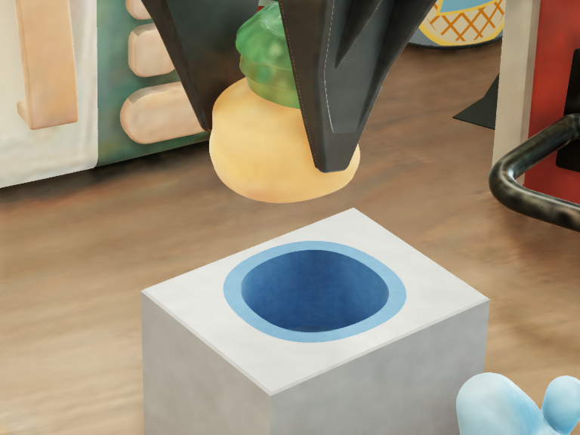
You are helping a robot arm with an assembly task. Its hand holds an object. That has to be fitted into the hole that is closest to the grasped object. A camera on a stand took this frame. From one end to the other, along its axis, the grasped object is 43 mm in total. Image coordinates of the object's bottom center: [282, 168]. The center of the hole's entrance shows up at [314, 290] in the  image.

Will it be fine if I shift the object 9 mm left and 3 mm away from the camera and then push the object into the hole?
Not yet. That move goes the wrong way. Move the object 9 mm right and 3 mm away from the camera. Then guide it straight in.
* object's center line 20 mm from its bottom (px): [286, 100]

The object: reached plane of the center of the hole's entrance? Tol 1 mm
no
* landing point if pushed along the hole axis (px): [280, 295]
